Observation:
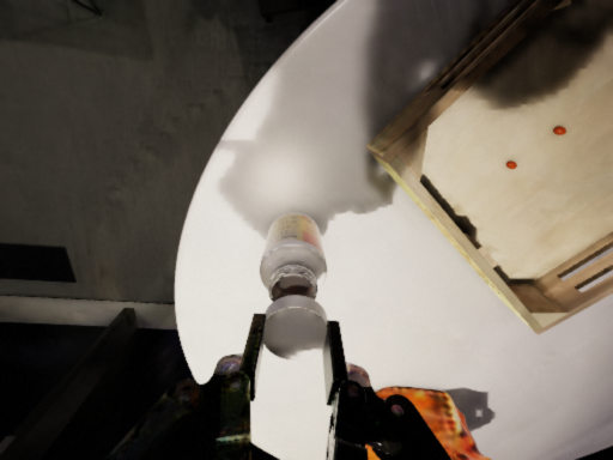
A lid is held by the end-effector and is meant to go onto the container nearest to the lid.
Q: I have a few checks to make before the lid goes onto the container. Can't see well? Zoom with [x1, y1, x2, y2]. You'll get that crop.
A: [230, 270, 360, 400]
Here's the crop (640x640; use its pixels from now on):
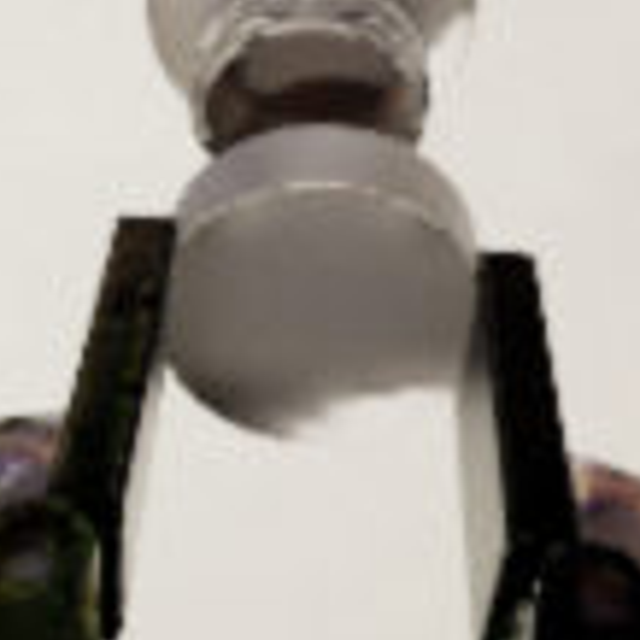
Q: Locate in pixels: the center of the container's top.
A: (310, 118)
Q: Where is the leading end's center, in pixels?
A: (321, 255)
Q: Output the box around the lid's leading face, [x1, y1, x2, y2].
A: [164, 123, 478, 375]
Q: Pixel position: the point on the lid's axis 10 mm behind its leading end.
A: (319, 314)
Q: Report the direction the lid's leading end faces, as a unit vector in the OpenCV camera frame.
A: [-0.02, -0.36, 0.93]
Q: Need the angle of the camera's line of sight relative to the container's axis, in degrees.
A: 39.9
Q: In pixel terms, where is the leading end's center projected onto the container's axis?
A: (306, 276)
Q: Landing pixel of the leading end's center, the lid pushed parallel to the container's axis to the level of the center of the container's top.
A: (322, 100)
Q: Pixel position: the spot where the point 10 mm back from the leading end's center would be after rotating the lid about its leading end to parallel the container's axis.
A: (321, 319)
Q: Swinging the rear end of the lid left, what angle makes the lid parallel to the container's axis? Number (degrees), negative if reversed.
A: -1.1
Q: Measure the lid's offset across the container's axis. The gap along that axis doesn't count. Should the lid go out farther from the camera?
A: Yes
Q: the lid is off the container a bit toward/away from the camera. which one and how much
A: toward, 4 mm
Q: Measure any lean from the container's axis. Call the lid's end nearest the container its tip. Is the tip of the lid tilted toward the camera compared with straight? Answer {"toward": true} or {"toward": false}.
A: {"toward": false}
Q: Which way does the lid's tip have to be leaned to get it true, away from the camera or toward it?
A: Toward
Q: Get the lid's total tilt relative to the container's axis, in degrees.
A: 4.9
